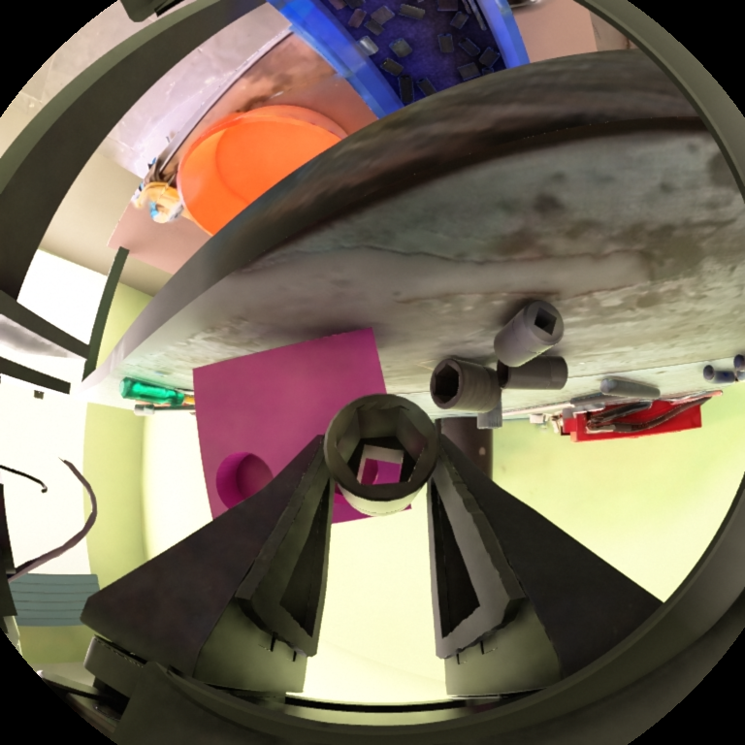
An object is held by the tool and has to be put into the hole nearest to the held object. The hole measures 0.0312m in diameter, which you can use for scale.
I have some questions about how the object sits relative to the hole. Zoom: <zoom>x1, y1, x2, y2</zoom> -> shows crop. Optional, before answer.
<zoom>280, 350, 540, 610</zoom>
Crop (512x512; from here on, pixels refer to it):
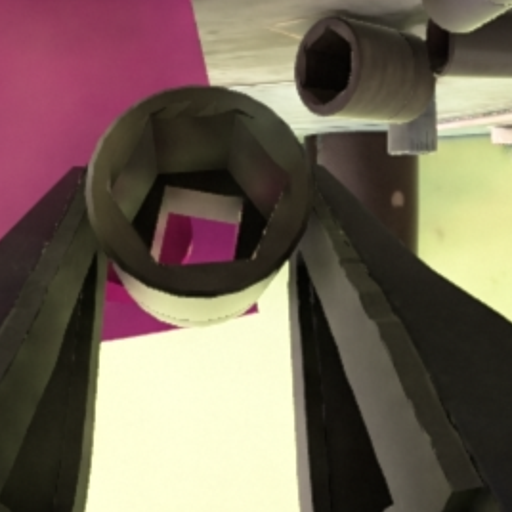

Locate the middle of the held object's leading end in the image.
(196, 250)

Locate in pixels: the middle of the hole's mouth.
(122, 234)

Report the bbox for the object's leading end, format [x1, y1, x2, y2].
[117, 177, 274, 328]

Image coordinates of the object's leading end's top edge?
(195, 177)

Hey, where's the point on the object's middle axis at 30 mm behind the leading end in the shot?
(198, 202)

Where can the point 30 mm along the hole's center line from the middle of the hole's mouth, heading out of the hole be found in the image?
(102, 248)

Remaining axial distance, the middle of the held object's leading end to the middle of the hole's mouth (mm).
Can't tell exactly from nearly end-on: probably 15 to 30 mm. A side view would help.

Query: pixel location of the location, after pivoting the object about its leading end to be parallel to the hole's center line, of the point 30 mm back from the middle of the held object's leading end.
(196, 274)

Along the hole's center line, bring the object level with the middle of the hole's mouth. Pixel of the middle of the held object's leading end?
(195, 238)

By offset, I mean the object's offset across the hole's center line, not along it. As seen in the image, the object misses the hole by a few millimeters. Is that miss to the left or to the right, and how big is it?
To the right, 16.3 mm

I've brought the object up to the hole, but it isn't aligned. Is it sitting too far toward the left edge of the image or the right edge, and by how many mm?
The right edge, 16.3 mm

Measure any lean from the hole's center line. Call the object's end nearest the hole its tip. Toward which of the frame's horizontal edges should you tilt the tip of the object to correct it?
Toward the top edge

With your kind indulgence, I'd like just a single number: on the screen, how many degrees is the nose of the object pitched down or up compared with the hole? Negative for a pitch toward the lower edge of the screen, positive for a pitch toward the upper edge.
-19°

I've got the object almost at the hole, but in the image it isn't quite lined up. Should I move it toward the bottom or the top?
top

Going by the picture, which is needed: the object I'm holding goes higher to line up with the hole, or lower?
higher
